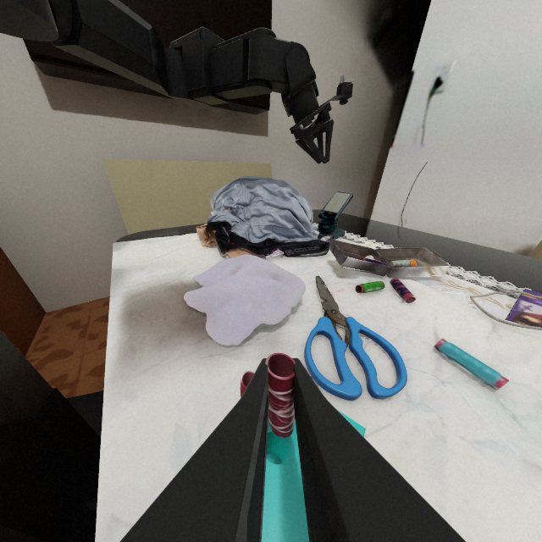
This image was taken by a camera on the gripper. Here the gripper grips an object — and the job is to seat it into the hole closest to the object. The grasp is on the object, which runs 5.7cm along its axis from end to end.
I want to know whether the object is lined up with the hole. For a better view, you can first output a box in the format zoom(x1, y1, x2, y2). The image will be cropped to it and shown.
zoom(200, 350, 330, 480)
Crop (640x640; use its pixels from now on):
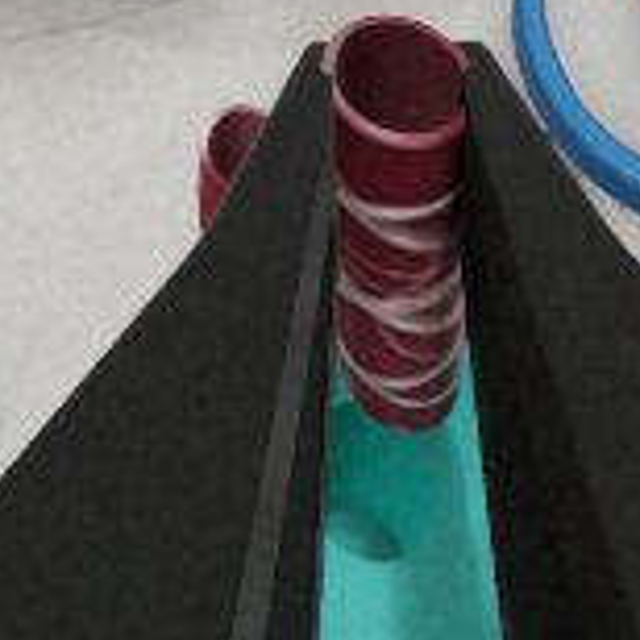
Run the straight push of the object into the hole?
Not yet. Tilt the object's rear end 3.2° right, pivoting on its lower end. Move the object 3 mm left and 8 mm toward the camera. Then push it straight in.
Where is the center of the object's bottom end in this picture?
[399, 365]
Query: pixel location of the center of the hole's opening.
[367, 477]
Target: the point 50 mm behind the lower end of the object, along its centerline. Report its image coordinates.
[399, 119]
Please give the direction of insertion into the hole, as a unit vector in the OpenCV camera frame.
[-0.03, 0.87, 0.48]
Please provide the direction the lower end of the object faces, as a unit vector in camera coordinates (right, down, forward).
[0.03, 0.88, 0.48]
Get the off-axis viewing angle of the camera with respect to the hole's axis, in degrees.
18.6°
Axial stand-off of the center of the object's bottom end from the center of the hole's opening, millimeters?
11 mm
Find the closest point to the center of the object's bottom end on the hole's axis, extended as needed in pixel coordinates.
[370, 438]
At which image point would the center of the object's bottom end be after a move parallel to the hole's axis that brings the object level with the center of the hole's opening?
[394, 405]
